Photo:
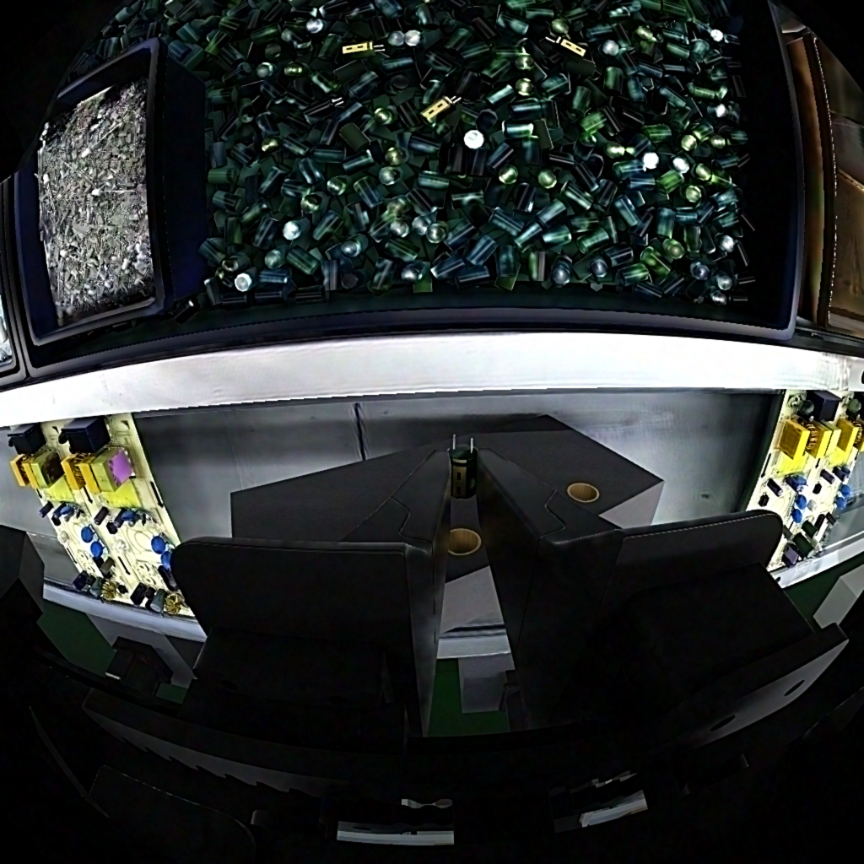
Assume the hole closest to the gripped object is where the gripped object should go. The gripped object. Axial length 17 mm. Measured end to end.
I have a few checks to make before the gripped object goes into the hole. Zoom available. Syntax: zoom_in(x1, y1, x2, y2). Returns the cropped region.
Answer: zoom_in(370, 360, 600, 590)
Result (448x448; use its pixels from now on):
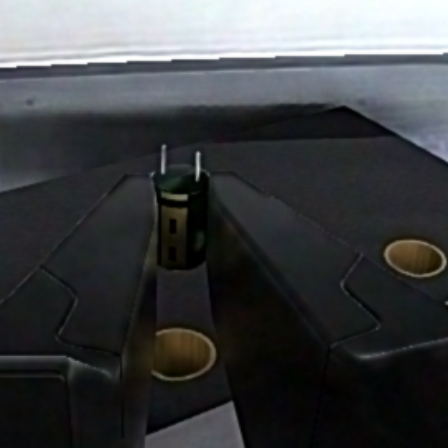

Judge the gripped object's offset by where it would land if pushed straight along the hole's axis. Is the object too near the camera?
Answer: Yes

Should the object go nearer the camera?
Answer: No

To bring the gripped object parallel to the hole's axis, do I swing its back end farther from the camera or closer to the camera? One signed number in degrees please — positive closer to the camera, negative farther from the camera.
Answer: 0

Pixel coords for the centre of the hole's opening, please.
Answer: (177, 353)

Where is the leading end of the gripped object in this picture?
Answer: (178, 257)

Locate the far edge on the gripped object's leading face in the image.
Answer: (179, 241)

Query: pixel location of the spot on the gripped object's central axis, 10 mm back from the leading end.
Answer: (180, 197)

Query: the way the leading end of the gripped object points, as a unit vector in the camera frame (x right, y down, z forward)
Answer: [0.02, 0.90, 0.43]

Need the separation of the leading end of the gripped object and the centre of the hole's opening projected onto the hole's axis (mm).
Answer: 22.7

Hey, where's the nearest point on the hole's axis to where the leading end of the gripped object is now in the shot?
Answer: (179, 240)

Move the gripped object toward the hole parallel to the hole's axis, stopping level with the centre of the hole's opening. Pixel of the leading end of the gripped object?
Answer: (176, 371)
